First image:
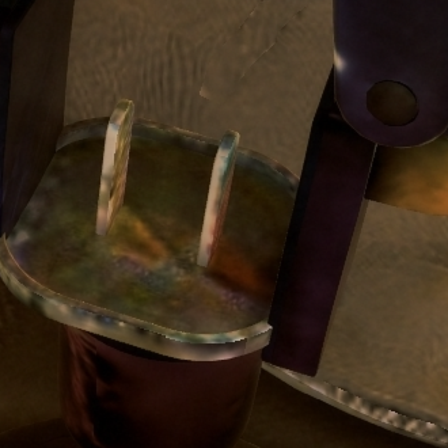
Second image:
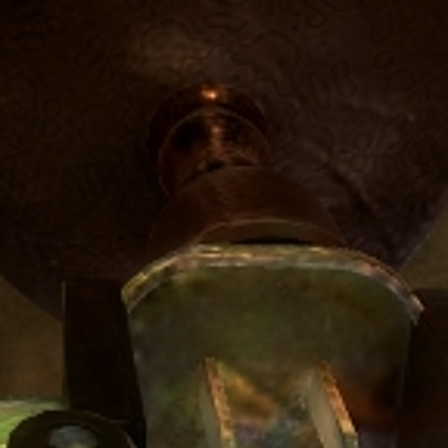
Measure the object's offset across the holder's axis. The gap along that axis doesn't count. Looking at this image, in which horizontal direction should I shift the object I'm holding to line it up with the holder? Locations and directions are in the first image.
To the right.
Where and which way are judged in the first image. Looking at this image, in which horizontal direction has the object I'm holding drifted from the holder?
To the left.
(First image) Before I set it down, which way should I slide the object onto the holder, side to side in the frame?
Right
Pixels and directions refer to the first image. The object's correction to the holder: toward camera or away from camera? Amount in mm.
Away from camera, 1.8 mm.
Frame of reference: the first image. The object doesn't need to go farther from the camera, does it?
Yes, it does.
